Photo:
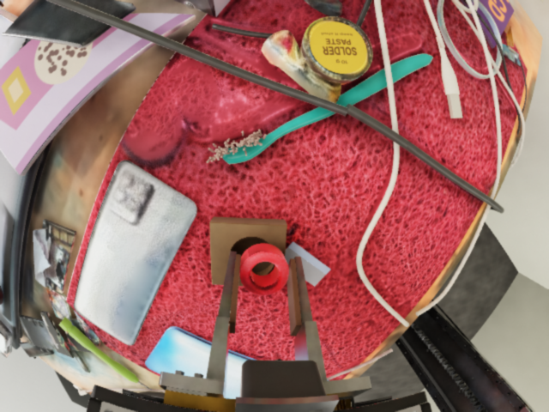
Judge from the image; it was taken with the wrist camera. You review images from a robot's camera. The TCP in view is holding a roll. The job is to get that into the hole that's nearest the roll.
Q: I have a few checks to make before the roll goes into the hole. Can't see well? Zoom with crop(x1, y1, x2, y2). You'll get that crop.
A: crop(210, 200, 320, 310)
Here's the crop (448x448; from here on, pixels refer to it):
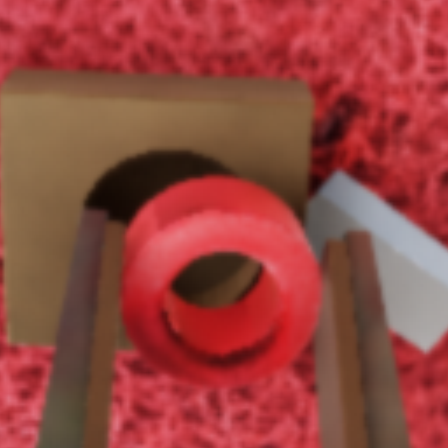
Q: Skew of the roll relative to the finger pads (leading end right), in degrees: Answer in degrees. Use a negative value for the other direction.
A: -3
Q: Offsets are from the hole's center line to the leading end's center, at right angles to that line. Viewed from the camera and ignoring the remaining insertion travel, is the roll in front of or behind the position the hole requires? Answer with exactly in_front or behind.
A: behind
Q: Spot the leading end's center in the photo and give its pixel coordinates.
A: [213, 262]
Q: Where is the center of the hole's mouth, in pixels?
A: [171, 238]
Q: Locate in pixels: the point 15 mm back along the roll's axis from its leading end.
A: [223, 303]
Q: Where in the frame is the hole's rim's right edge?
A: [265, 240]
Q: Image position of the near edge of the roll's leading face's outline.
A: [215, 174]
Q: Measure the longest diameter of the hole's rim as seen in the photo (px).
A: 188 px
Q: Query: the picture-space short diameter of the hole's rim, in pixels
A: 170 px
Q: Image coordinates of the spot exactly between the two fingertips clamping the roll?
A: [221, 259]
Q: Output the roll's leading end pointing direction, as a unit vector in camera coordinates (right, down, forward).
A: [-0.14, -0.20, 0.97]
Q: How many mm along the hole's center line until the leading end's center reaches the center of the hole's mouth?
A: 5 mm
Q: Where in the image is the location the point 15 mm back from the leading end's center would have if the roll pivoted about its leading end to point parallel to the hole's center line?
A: [214, 305]
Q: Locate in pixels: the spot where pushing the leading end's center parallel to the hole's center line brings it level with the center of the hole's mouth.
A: [213, 250]
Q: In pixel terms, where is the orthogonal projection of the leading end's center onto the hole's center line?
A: [170, 250]
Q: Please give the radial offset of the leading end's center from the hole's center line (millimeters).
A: 7 mm
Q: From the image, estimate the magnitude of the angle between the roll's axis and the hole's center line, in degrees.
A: 5°
